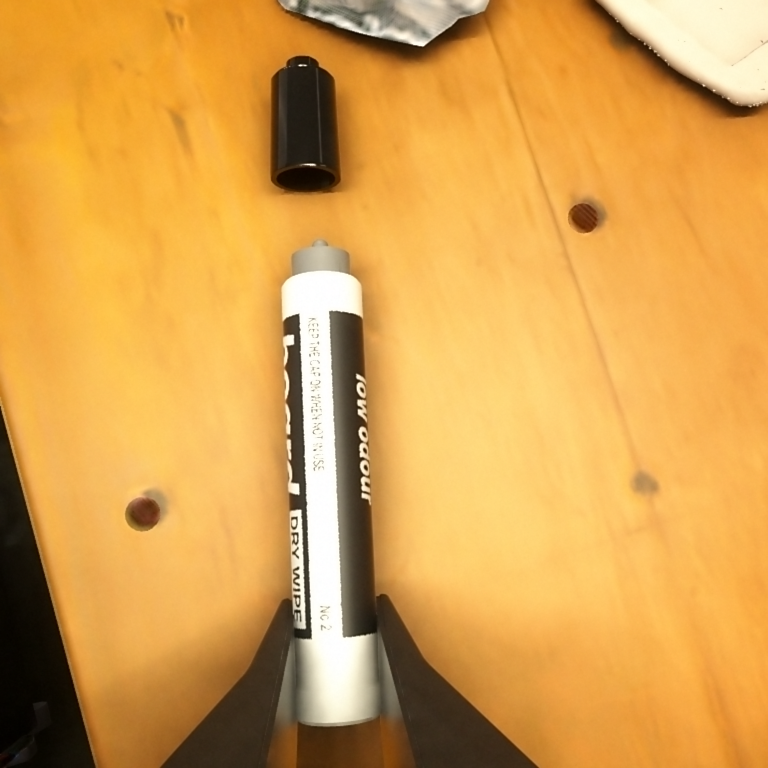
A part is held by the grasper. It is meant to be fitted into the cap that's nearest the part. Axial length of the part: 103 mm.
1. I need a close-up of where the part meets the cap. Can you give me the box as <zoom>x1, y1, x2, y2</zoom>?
<zoom>110, 50, 580, 520</zoom>
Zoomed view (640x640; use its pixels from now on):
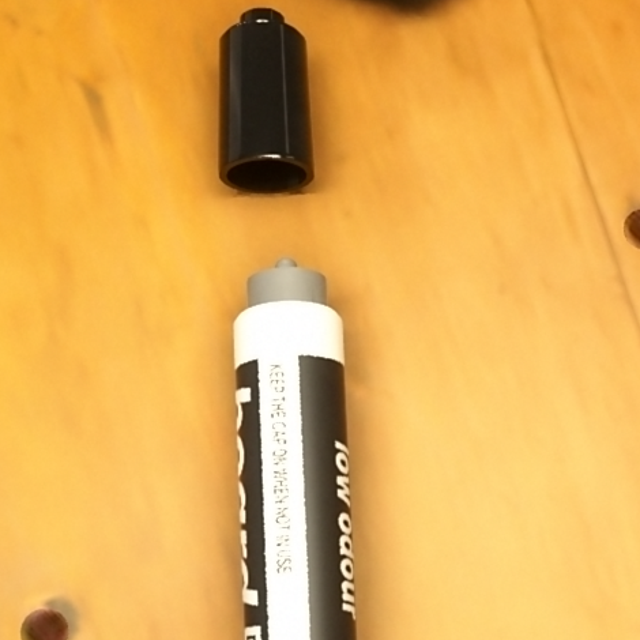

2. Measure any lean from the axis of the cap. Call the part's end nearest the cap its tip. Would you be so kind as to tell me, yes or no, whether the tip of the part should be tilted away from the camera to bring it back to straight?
No

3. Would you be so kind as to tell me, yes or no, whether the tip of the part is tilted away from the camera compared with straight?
Yes

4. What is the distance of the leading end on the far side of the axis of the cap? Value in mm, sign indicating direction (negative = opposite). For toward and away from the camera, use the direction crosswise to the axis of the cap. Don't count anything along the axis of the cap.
-7.4

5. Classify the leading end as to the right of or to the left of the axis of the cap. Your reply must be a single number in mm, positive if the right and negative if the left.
2.8

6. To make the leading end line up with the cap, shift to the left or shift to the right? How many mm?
left, 2.8 mm

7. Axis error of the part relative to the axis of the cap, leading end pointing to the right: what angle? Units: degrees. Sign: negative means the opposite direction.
-0.5
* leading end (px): [285, 257]
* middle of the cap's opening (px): [267, 175]
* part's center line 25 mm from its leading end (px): [291, 402]
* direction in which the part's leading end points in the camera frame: [-0.05, -0.98, 0.20]
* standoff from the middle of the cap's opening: 17.3 mm
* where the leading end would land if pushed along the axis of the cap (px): [282, 159]
